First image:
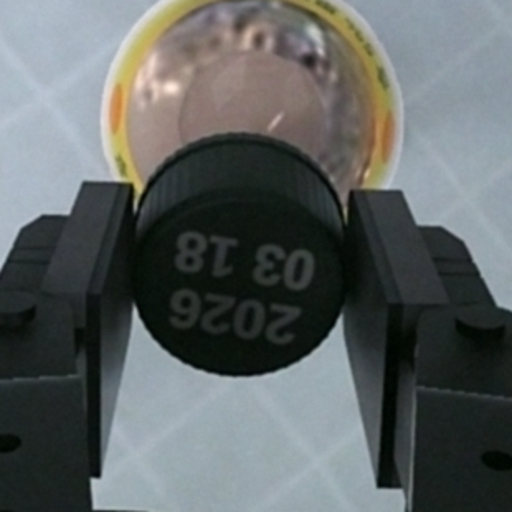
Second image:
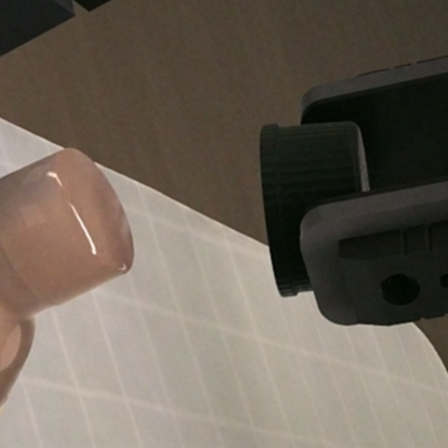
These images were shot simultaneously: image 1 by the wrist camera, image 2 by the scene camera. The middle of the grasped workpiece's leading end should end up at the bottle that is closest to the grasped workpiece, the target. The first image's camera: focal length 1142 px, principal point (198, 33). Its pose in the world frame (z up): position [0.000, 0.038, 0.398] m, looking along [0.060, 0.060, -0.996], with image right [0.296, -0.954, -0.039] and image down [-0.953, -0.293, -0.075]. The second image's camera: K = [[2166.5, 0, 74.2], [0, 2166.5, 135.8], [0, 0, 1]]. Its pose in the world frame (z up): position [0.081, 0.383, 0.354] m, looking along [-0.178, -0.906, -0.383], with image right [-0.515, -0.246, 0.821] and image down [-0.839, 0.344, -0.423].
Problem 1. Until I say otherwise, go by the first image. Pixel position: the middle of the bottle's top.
(251, 123)
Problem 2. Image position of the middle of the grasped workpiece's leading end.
(239, 227)
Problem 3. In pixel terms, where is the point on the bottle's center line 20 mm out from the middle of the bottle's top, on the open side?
(252, 124)
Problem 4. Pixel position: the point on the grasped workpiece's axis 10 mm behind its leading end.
(239, 263)
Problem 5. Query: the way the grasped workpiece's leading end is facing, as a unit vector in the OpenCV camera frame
[0.04, -0.32, 0.95]
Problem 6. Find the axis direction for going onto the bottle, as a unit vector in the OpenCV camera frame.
[0.04, 0.07, 1.00]
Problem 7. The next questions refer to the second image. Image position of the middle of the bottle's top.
(95, 210)
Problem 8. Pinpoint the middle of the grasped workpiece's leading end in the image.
(272, 211)
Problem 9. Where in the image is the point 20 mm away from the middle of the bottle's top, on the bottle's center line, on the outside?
(189, 163)
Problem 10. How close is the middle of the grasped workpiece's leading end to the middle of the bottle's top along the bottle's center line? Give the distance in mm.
28 mm
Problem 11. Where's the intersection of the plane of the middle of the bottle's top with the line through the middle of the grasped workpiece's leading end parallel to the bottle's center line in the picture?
(140, 273)
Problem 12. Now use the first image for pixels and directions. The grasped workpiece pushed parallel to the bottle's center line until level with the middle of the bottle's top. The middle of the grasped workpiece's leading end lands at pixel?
(239, 212)
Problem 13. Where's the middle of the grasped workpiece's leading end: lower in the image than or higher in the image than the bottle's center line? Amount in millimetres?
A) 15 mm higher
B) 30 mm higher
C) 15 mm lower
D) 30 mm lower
C
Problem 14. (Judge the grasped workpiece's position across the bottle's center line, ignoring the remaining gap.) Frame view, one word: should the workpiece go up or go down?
up
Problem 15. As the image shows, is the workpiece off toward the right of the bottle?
No
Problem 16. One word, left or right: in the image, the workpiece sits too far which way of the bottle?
left
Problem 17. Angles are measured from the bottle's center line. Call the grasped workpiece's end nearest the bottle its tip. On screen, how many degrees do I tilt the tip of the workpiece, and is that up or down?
23.2°, down
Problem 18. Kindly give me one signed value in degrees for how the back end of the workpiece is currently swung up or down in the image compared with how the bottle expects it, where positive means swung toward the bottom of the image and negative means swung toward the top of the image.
+23.2°
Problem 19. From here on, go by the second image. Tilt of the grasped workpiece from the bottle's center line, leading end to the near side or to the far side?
Near side
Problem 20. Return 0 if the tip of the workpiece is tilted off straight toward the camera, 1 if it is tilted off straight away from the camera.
0
